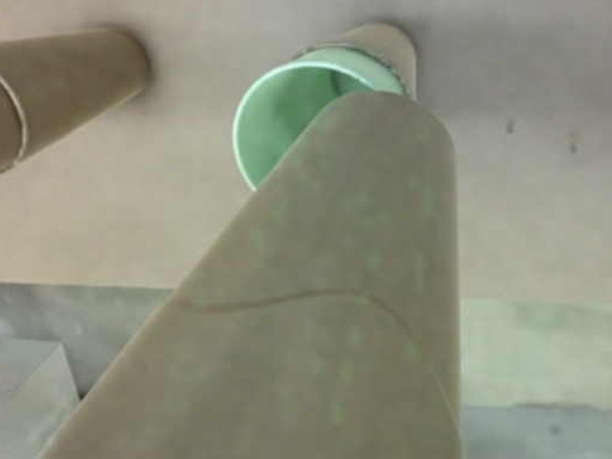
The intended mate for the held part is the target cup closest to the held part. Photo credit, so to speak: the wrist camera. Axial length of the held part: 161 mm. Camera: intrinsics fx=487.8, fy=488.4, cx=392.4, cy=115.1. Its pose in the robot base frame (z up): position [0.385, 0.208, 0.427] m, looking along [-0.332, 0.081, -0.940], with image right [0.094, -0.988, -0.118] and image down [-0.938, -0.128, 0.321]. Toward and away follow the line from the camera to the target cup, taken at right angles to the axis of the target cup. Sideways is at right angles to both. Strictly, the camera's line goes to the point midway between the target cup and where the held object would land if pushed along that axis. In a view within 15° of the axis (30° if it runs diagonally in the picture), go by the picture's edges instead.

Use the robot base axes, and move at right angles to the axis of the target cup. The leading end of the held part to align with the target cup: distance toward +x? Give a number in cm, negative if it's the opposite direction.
-1.17
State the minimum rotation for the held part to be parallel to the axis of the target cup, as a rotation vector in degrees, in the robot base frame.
[2, 11, 0]
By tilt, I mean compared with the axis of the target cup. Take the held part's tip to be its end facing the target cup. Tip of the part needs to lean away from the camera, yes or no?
Yes
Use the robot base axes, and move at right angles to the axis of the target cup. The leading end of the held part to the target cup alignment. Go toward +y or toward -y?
+y
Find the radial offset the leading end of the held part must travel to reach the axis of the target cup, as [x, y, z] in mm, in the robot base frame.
[-11.7, 34.9, 0.0]
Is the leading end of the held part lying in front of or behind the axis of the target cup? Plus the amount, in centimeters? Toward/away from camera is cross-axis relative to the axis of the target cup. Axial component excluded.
In front, 2.38 cm
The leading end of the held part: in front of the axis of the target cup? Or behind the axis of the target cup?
In front
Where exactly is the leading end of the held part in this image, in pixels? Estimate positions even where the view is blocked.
(381, 156)
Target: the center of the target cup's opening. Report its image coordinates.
(317, 149)
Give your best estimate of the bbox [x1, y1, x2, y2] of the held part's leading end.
[309, 88, 456, 214]
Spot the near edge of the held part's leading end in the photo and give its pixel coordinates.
(415, 98)
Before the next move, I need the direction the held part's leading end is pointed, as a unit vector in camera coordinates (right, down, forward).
[0.17, -0.48, 0.86]
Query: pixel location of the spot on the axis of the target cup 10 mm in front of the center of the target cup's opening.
(311, 157)
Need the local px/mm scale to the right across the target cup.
2.0
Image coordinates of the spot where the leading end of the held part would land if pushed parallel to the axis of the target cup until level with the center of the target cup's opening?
(388, 136)
